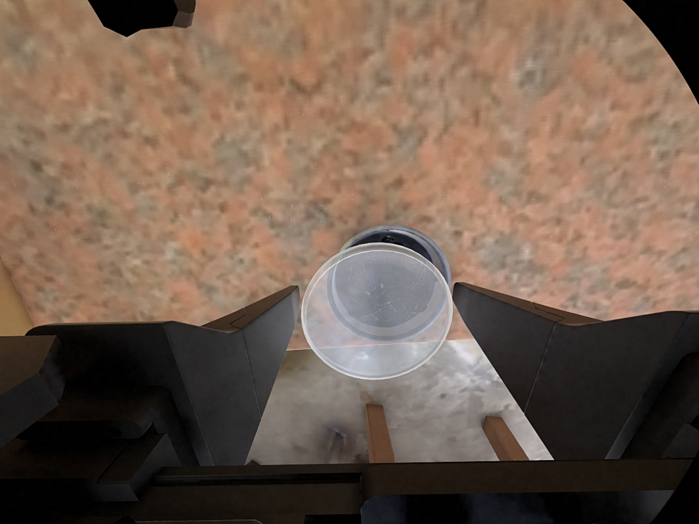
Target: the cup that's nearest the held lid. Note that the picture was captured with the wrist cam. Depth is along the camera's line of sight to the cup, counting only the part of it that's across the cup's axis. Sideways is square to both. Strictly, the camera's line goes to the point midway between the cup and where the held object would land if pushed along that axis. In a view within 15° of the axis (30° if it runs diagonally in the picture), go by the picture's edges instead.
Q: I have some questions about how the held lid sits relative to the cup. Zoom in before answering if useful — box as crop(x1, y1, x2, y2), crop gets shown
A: crop(210, 140, 480, 410)
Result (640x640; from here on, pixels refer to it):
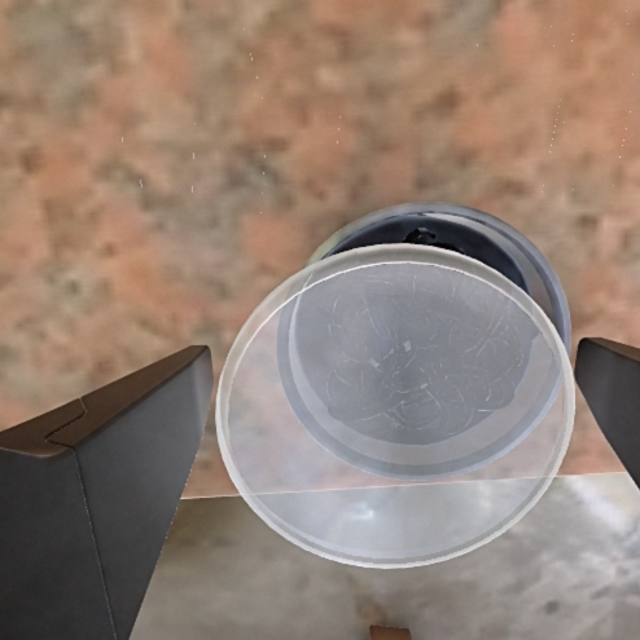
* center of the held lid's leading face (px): [392, 412]
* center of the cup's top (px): [424, 352]
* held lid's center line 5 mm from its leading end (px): [395, 423]
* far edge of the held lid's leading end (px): [445, 541]
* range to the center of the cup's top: 13.7 cm
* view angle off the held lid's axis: 31°
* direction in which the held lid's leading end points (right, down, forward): [-0.01, -0.29, 0.96]

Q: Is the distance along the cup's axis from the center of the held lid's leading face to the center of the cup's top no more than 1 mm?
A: no
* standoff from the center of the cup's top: 16.5 mm
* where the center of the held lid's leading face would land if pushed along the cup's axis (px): [384, 383]

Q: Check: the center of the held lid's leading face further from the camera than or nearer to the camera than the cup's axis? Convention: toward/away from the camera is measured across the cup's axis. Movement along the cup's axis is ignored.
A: further

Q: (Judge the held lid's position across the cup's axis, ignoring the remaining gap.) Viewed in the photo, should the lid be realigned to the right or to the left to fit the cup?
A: Right

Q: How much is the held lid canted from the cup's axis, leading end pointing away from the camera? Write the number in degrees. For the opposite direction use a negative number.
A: -3

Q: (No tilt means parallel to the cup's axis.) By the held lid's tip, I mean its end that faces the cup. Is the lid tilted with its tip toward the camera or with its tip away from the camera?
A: It's tilted 3° with its tip toward the camera.
